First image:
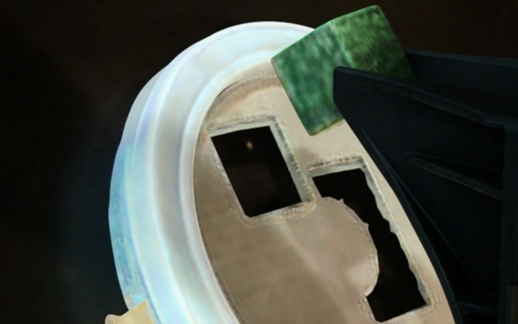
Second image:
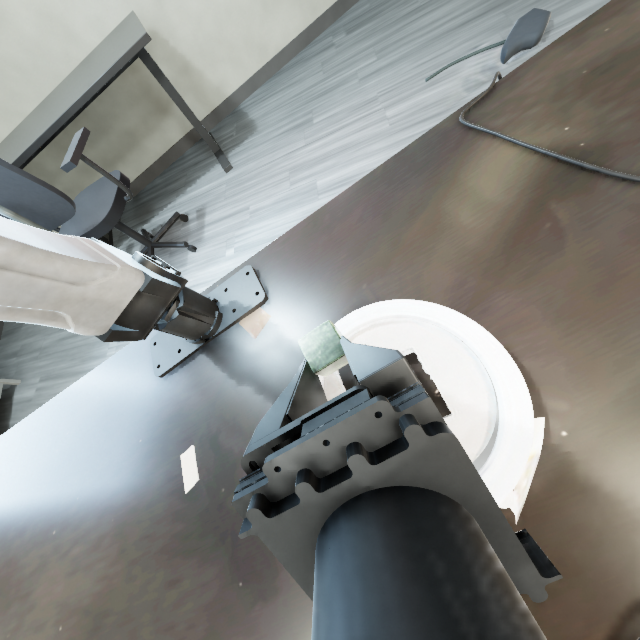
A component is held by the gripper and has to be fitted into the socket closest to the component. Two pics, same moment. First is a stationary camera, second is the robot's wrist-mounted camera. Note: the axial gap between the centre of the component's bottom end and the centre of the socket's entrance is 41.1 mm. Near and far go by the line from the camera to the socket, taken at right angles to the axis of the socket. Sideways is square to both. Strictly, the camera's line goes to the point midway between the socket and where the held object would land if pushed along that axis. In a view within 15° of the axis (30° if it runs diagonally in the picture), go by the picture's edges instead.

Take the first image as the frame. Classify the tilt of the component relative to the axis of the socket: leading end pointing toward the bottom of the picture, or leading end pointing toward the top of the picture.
up
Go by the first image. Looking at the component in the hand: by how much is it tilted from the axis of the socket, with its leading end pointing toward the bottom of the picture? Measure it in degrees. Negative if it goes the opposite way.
-3
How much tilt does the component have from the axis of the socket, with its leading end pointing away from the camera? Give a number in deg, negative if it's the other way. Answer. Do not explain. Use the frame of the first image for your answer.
0
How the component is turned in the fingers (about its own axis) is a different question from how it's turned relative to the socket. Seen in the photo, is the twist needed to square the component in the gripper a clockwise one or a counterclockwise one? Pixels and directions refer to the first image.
It's a clockwise twist.
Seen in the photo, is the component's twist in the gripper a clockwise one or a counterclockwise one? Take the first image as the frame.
It's a counterclockwise twist.
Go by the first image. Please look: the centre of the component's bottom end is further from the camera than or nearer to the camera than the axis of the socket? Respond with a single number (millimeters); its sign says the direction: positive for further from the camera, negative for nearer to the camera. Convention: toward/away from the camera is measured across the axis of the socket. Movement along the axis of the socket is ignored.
-5
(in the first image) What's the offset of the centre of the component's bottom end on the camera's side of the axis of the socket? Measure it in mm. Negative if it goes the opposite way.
+5
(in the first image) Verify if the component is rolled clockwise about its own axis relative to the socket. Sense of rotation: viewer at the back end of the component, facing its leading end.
no
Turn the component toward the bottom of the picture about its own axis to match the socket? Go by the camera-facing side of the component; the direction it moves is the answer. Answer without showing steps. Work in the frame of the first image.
no
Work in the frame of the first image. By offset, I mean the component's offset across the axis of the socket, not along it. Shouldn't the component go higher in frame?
No
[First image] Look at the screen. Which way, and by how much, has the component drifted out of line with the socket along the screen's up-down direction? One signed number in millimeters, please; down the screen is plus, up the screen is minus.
-11 mm
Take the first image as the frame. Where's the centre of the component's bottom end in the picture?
[313, 89]
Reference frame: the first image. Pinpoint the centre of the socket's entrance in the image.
[260, 164]
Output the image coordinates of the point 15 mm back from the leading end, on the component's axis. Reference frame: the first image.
[344, 70]
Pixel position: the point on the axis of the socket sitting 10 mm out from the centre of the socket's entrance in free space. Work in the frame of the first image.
[278, 152]
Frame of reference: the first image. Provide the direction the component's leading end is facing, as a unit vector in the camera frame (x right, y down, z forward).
[-0.67, 0.39, 0.64]
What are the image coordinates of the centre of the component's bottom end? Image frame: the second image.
[332, 352]
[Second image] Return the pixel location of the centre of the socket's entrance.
[355, 367]
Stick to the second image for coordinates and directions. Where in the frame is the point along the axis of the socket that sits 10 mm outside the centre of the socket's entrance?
[353, 365]
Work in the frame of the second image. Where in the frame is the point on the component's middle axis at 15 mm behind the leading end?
[327, 349]
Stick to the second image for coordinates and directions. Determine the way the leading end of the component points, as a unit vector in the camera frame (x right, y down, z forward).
[0.32, 0.29, 0.90]
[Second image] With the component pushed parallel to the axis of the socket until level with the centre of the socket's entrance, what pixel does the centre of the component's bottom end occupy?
[345, 360]
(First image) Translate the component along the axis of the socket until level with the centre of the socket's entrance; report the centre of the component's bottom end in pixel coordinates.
[235, 142]
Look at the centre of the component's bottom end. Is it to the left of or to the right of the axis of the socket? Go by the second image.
left
